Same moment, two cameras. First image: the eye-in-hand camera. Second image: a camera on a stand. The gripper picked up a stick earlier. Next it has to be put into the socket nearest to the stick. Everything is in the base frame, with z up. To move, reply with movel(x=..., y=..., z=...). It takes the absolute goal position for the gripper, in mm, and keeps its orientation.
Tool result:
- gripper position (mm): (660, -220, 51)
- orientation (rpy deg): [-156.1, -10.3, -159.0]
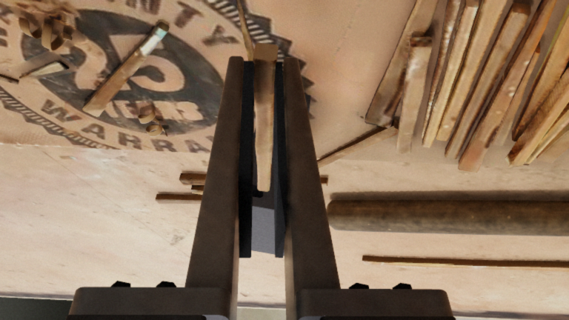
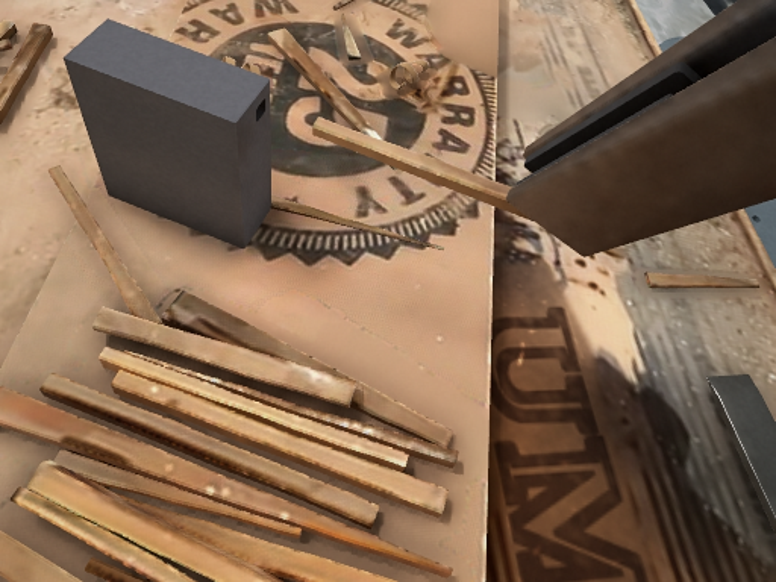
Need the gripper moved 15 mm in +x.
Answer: movel(x=675, y=-220, z=51)

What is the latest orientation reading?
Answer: [-156.1, -10.3, -159.0]
